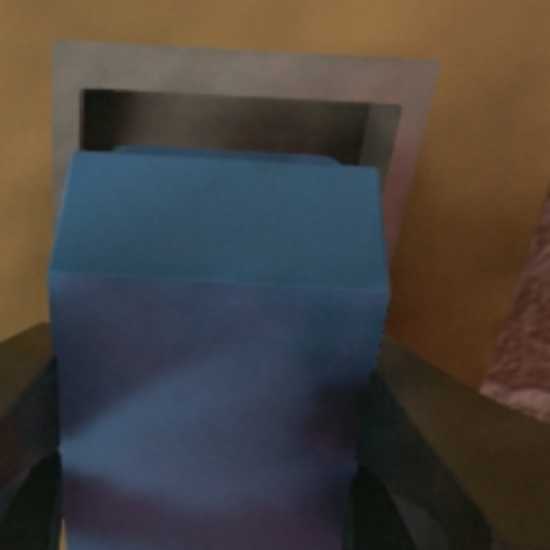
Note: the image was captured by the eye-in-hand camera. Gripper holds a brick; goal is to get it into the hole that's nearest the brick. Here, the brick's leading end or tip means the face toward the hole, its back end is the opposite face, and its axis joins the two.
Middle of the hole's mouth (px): [215, 320]
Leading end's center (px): [214, 342]
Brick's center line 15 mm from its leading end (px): [208, 436]
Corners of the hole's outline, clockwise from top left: [79, 87], [403, 104], [314, 491], [73, 484]
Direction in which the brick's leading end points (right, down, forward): [0.05, -0.69, 0.72]
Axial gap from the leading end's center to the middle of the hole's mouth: 3.7 mm
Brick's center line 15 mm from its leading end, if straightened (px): [218, 436]
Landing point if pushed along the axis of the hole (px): [213, 320]
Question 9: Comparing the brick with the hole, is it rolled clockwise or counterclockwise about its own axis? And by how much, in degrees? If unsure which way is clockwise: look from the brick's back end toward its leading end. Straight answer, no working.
Counterclockwise, 3°
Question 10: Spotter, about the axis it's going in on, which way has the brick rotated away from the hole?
Counterclockwise
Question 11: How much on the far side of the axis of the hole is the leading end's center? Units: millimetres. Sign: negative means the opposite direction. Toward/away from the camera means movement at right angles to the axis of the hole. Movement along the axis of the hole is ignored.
0.0
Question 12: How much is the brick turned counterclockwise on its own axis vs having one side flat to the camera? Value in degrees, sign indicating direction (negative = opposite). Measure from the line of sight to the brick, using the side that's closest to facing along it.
0
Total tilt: 4°
